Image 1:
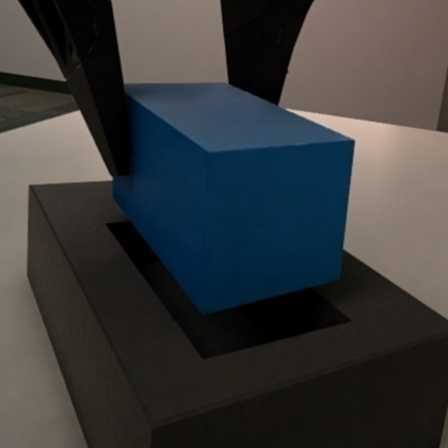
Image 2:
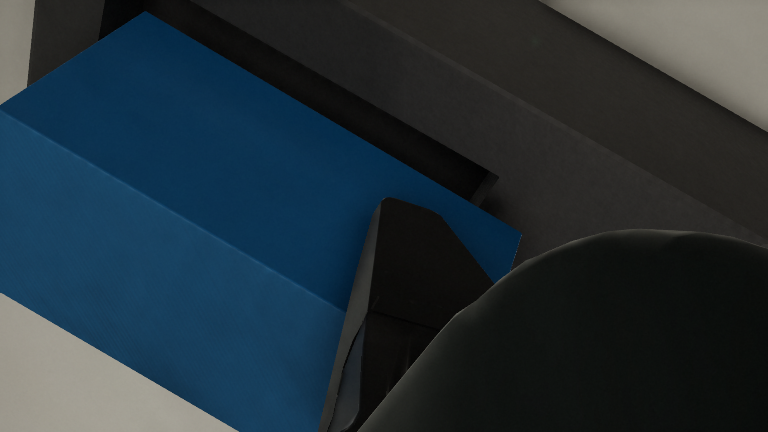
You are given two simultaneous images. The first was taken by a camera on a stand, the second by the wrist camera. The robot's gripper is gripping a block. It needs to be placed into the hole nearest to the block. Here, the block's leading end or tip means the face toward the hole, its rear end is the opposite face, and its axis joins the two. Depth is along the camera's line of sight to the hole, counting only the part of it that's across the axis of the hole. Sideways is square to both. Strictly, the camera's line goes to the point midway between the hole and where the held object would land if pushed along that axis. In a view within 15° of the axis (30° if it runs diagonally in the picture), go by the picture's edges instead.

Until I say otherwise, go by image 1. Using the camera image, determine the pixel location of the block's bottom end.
(213, 234)
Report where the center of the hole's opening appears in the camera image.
(214, 266)
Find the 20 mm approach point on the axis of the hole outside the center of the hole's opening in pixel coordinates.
(220, 202)
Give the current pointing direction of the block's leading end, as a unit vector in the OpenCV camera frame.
[-0.10, 0.96, 0.27]
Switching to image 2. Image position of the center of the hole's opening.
(275, 145)
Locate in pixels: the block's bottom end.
(298, 195)
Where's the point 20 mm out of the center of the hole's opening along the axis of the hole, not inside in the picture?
(229, 203)
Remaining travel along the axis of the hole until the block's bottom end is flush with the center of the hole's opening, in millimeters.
6 mm
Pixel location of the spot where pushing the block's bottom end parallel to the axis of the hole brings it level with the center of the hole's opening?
(310, 178)
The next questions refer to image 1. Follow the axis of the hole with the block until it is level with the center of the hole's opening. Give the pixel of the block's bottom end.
(211, 252)
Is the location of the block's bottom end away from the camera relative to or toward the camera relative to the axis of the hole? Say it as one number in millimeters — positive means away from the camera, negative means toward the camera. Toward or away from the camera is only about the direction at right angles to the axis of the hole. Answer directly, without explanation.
+10
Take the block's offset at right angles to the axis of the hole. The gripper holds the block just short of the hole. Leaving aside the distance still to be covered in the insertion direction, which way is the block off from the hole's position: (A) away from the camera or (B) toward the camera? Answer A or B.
A
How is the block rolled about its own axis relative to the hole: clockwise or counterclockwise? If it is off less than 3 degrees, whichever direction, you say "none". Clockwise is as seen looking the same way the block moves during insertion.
none
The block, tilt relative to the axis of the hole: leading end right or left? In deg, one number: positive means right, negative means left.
+3
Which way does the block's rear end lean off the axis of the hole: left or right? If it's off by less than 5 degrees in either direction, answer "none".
none
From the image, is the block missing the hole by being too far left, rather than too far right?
Yes
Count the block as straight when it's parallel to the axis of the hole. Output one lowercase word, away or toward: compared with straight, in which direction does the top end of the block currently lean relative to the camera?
toward
